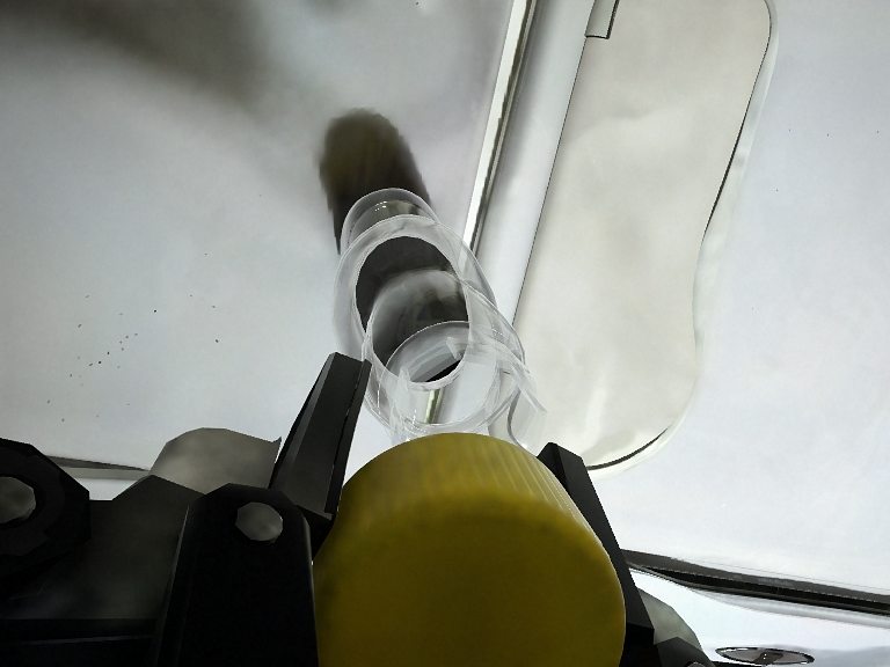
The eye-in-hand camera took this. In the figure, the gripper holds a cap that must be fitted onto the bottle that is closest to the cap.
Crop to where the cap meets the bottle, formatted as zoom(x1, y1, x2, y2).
zoom(230, 207, 690, 667)
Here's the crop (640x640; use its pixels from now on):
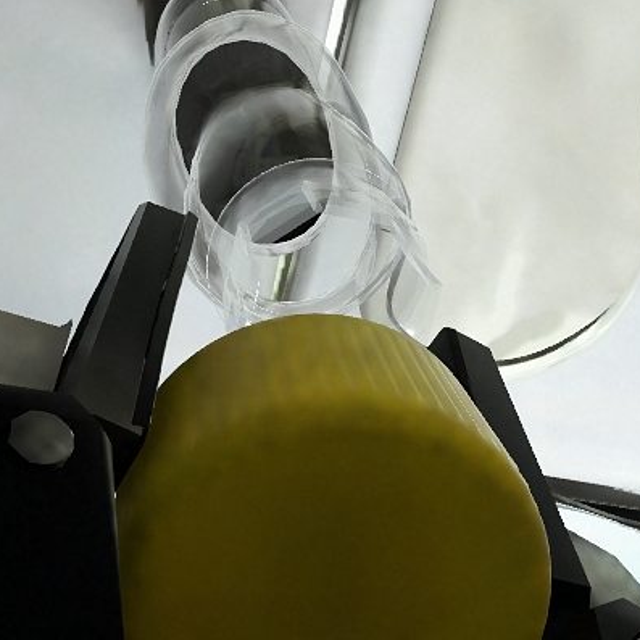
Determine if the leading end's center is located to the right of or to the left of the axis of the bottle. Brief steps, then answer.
Leading end at (306, 486), bottle at (335, 307)
Gap along the axis ≈ 30.5 mm
Pushed straight on, it lands at (275, 351)
Its miss has a component of 70.6 px to the left
Scale that way ≈ 7.58 px/mm
Offset = 70.6 / 7.58 = 9.3 mm
Answer: Left
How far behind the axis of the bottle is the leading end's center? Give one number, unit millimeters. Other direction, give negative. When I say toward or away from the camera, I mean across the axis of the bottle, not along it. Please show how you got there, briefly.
Leading end at (306, 486), bottle at (335, 307)
Gap along the axis ≈ 30.5 mm
Pushed straight on, it lands at (275, 351)
Its miss has a component of 20.9 px away from the viewer
Scale that way ≈ 7.04 px/mm
Offset = 20.9 / 7.04 = 3.0 mm
Answer: 3.0
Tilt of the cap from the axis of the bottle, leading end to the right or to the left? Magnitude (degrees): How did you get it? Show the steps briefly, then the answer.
Leading end at (306, 486)
10 mm back along its center line: (323, 558)
If it were straight, that would be at (323, 558)
The difference has a component of 0.9 px to the right
At about 12.33 px/mm, that's 0.9 / 12.33 = 0.1 mm
Its back end leans asin(0.1 / 10) = 1° that way, so its leading end points to the left
Answer: 1° left
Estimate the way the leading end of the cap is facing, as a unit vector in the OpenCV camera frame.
[-0.13, -0.20, 0.97]
